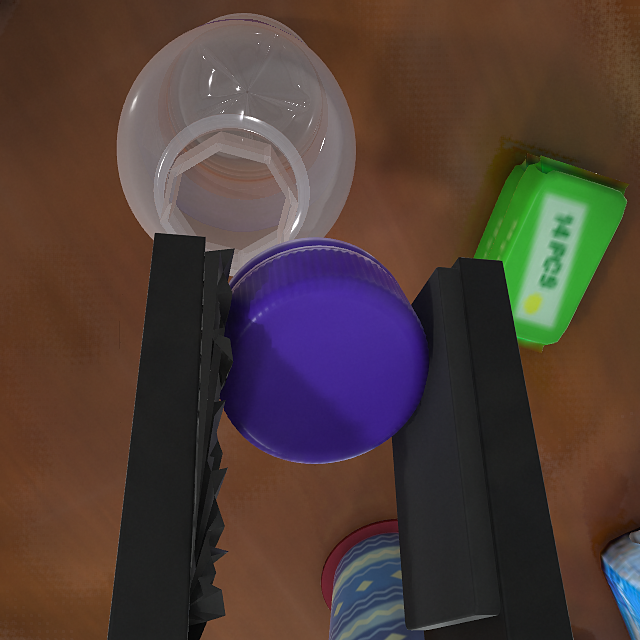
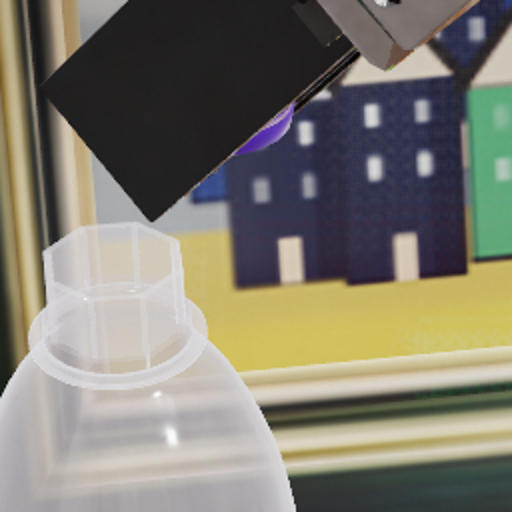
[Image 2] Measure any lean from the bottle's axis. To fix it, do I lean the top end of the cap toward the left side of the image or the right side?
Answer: Left side

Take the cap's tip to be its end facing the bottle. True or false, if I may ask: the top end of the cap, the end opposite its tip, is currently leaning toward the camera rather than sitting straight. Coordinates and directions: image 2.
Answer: False

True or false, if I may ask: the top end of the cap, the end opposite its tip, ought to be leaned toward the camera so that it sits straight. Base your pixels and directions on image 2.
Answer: True

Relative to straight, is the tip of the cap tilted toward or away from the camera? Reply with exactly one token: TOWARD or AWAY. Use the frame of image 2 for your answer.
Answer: TOWARD

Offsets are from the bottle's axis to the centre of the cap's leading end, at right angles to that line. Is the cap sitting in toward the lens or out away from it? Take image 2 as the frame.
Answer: out

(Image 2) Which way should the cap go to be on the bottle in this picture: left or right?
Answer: left

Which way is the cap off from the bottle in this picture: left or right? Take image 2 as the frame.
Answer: right
